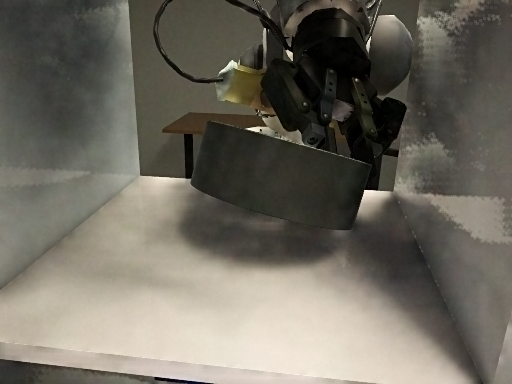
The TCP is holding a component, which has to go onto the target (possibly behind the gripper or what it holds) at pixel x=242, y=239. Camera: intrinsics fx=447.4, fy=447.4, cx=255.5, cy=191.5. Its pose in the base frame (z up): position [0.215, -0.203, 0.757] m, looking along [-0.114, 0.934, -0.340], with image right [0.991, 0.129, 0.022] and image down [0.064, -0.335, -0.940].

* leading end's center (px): (271, 203)
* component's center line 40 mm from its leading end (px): (285, 153)
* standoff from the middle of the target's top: 36.7 mm
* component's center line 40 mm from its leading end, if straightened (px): (273, 153)
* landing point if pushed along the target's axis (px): (269, 246)
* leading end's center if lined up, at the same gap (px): (242, 197)
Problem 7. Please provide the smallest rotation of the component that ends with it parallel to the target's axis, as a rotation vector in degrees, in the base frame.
[15, -12, 0]
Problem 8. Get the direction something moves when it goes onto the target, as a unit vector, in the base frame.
[0.00, 0.00, -1.00]
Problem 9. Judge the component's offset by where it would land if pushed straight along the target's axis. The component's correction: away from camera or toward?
Away from the camera.
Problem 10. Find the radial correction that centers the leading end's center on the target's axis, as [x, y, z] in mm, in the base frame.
[-23.6, 8.7, 0.0]
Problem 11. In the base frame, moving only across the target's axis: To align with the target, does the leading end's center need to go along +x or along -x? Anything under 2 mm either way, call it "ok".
-x
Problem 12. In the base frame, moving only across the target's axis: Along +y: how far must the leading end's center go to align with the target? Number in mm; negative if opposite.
+8.7
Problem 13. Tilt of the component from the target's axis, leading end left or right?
left
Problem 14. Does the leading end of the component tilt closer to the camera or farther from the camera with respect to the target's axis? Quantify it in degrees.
closer, 14°
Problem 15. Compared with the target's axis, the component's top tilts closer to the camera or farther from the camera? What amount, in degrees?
farther, 14°
